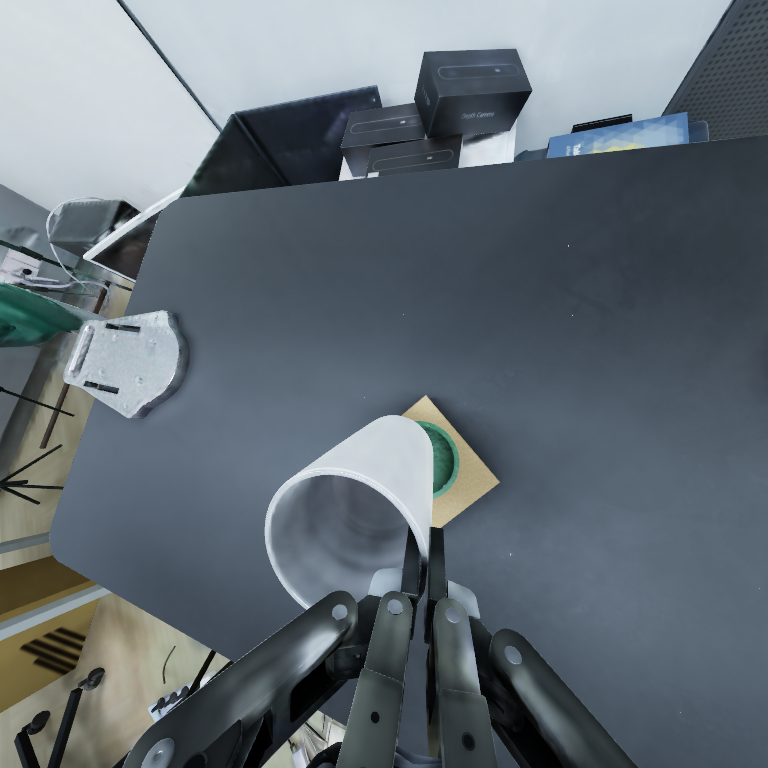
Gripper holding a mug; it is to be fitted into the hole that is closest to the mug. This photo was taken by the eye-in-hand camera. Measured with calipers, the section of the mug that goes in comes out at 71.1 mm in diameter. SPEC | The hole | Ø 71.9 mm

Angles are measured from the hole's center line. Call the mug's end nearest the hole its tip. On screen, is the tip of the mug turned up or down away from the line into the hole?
up

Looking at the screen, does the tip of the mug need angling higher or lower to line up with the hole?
Lower

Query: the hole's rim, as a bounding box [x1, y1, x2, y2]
[386, 425, 454, 495]

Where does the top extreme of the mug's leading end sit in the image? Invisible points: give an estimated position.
[392, 414]

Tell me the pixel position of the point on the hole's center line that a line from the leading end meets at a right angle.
[411, 463]

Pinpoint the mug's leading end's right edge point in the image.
[433, 451]

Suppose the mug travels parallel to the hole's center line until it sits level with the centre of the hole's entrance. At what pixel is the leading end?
[405, 449]

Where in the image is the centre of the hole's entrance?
[419, 459]

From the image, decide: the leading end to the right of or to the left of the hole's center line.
Left

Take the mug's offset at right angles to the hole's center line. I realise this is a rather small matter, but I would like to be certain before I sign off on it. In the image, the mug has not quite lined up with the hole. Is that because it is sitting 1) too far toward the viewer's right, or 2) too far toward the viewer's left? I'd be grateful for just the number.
2

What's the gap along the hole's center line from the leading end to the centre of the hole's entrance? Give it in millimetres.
Unclear when looking along the axis: probably 33 to 64 mm. A side view would settle it.

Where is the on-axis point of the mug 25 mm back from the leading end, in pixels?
[389, 462]

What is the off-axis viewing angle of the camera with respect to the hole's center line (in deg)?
10

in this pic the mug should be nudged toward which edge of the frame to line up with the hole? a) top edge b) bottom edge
b

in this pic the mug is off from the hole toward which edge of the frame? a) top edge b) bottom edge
a

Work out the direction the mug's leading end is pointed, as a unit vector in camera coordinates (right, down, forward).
[0.25, -0.14, 0.96]

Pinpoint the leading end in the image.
[395, 450]
